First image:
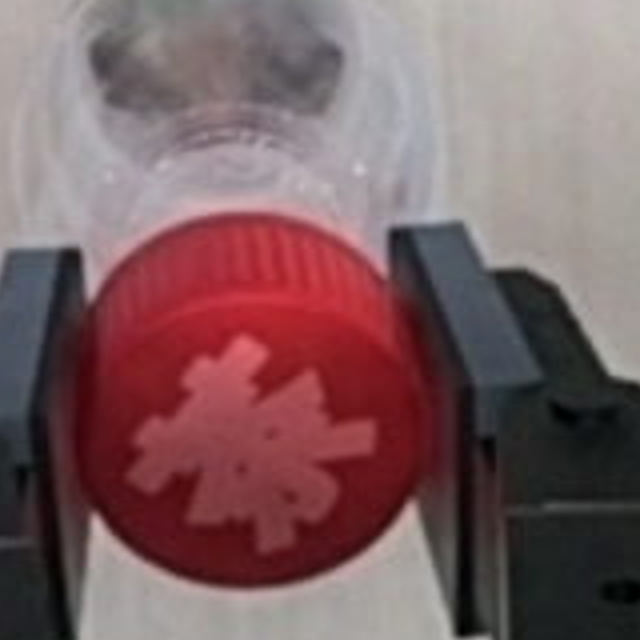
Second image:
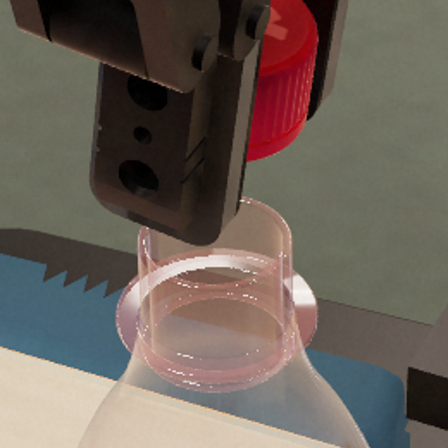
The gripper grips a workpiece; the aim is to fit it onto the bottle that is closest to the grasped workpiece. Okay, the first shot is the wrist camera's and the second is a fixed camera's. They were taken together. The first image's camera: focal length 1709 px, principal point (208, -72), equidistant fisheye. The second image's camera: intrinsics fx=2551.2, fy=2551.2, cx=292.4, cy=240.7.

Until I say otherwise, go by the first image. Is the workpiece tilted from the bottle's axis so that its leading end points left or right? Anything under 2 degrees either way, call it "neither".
neither
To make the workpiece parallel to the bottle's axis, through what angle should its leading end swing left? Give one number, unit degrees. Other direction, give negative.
-1
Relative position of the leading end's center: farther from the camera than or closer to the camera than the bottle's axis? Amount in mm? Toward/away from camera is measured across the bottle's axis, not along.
farther, 0.1 mm
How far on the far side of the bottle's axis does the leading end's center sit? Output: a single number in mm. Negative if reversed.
0.1
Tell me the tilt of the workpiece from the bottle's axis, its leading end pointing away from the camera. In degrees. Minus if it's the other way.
-9
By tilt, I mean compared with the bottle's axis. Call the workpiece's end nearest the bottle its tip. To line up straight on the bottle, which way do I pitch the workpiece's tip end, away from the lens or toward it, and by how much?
Away from the lens, 9°
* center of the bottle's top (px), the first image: (239, 283)
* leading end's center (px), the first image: (243, 363)
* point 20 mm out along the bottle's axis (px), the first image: (242, 339)
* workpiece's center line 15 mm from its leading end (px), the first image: (251, 445)
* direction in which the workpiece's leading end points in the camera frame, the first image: [-0.02, -0.20, 0.98]
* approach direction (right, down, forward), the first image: [0.00, -0.06, 1.00]
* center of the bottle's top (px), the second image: (214, 239)
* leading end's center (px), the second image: (211, 102)
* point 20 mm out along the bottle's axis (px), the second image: (212, 138)
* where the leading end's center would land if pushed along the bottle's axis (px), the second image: (215, 240)
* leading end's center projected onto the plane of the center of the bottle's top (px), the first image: (238, 284)
